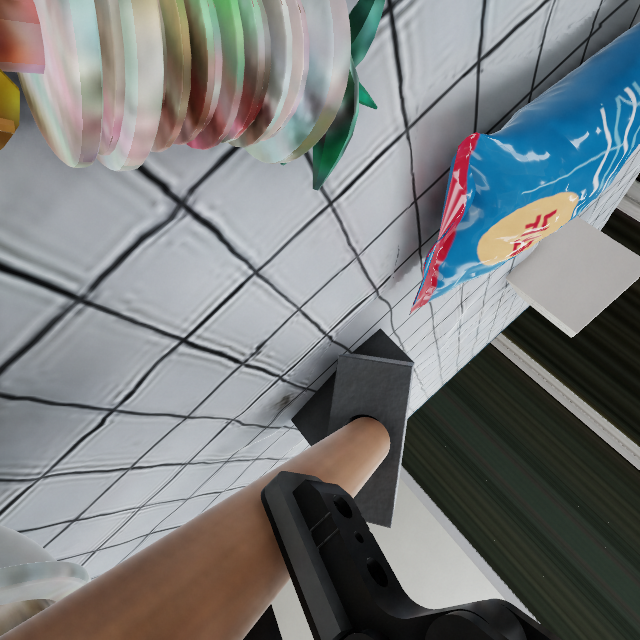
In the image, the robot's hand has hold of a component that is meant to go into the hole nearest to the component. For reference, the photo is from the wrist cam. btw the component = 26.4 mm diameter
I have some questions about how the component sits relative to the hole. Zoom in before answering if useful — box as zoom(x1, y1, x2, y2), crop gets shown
zoom(290, 400, 420, 530)
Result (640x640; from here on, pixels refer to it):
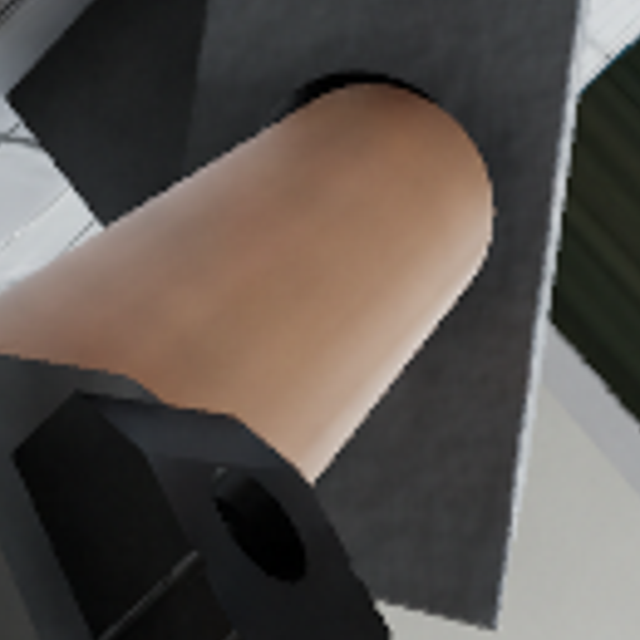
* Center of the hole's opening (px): [362, 188]
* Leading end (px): [379, 199]
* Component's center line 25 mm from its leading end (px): [322, 250]
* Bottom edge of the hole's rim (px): [363, 307]
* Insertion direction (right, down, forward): [0.25, 0.07, 0.97]
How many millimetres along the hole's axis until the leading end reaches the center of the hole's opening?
Hard to tell from nearly end-on: probably 0 to 25 mm. A look from the side would help.
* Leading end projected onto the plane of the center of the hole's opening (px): [385, 190]
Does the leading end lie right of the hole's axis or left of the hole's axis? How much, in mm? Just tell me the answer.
2.7 mm right
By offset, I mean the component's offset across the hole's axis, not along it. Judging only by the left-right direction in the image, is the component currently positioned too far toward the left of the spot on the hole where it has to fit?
No
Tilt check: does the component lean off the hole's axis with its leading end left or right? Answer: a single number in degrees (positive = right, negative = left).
6
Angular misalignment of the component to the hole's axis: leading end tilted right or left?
Right
